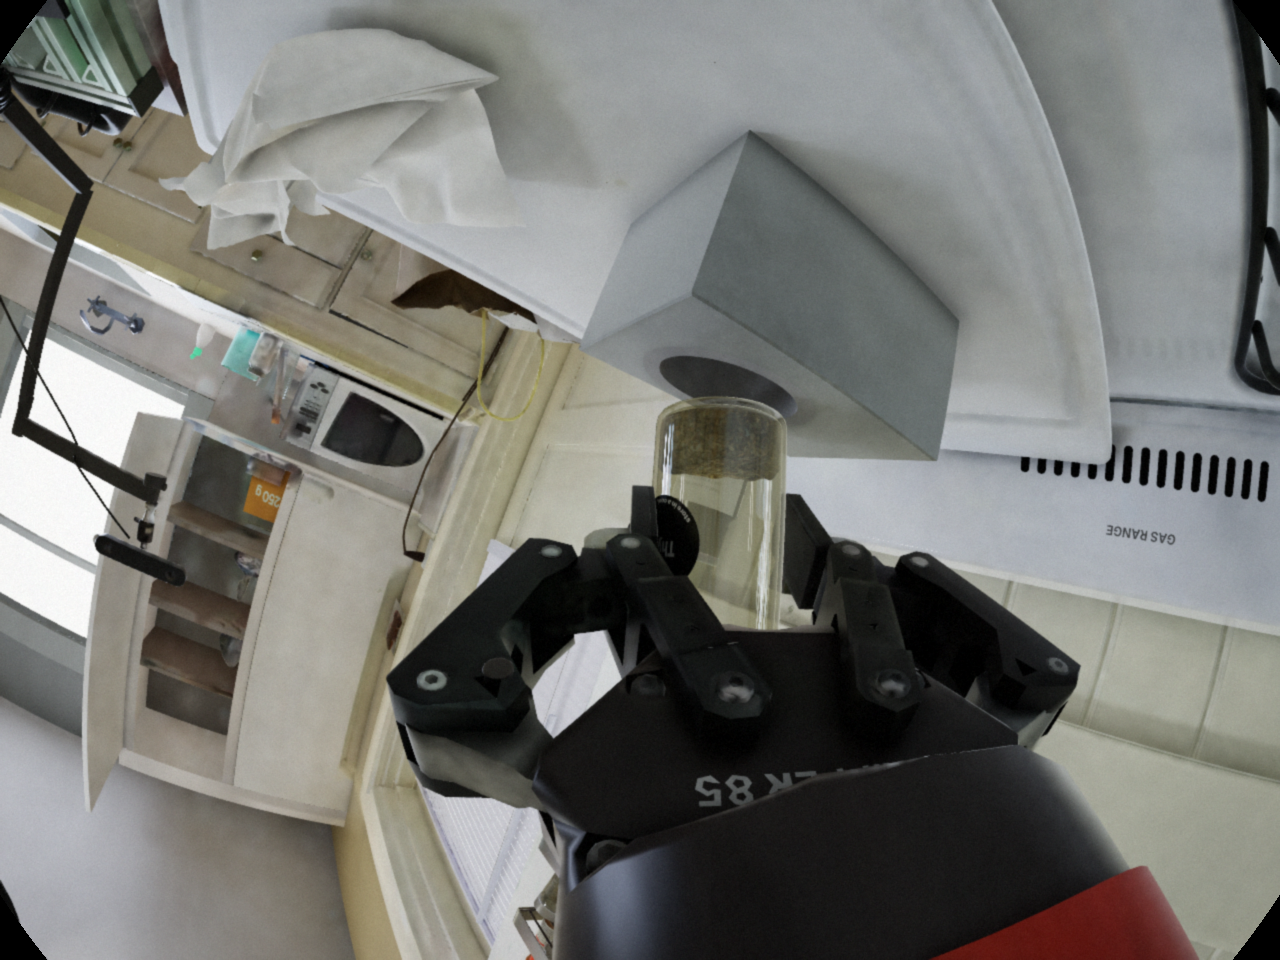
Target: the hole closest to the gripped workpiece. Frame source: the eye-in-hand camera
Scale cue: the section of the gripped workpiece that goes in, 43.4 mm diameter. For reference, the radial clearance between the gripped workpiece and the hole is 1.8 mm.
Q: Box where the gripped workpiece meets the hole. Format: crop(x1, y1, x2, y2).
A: crop(530, 300, 900, 670)
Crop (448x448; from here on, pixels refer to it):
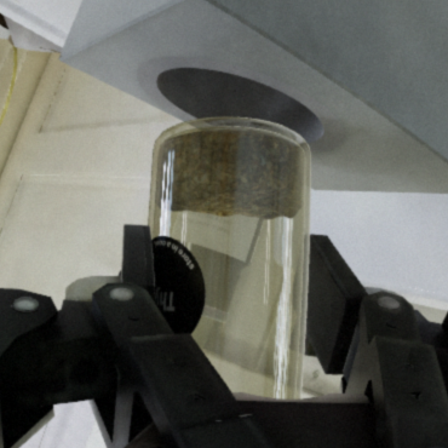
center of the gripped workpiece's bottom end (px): (232, 137)
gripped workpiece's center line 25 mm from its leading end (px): (228, 227)
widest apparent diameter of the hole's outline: 175 px
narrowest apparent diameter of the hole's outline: 56 px
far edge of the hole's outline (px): (231, 132)
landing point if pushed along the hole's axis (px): (239, 115)
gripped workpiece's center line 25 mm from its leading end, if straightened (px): (204, 223)
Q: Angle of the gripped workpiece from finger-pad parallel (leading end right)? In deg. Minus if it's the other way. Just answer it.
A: 1
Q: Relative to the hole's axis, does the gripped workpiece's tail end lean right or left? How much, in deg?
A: 15 degrees right
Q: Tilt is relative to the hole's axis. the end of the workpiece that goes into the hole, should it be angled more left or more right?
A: right
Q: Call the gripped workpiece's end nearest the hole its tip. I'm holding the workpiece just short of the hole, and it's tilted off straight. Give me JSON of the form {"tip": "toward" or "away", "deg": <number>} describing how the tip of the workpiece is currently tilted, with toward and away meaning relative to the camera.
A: {"tip": "away", "deg": 2}
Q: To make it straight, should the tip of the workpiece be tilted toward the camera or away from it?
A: The tip should be tilted 2° toward the camera.
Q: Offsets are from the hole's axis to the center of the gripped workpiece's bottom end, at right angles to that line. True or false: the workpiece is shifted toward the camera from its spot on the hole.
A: False
